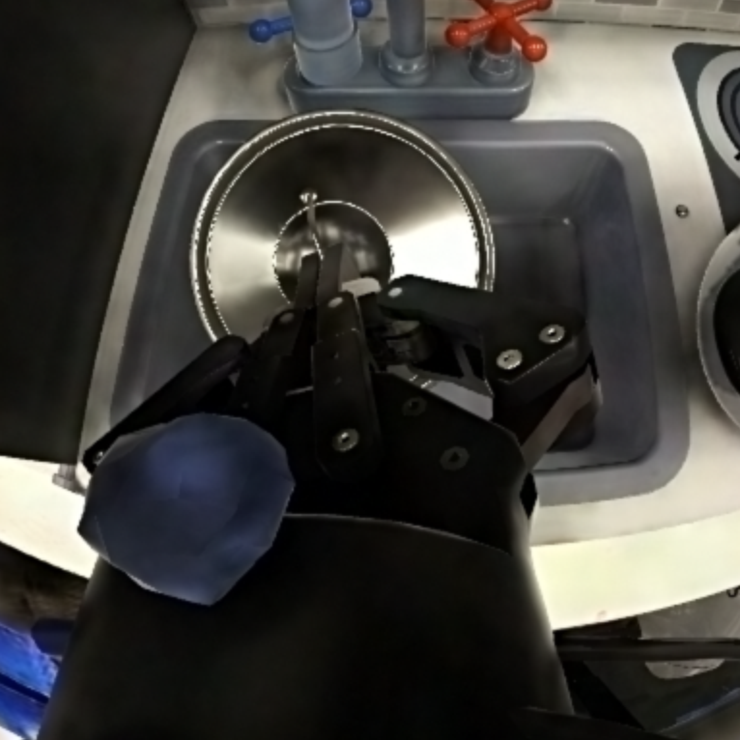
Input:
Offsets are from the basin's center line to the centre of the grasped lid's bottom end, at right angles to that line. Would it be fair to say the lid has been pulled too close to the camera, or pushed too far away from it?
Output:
pushed

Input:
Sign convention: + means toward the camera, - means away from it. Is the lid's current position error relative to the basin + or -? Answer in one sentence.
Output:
The error is -.

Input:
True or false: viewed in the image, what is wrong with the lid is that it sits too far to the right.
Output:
False

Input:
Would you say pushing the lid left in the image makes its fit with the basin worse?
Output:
Yes

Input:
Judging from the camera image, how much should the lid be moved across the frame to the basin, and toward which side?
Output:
21.2 mm toward the right

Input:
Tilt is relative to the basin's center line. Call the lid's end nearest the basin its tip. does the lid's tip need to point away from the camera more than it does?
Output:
no

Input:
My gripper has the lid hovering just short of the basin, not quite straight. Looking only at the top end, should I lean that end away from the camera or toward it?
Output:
Away from the camera.

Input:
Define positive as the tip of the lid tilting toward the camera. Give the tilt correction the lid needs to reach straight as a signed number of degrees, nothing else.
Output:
20

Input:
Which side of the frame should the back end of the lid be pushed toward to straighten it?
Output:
Right

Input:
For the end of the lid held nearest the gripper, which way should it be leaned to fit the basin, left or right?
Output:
right

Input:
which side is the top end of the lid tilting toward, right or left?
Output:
left
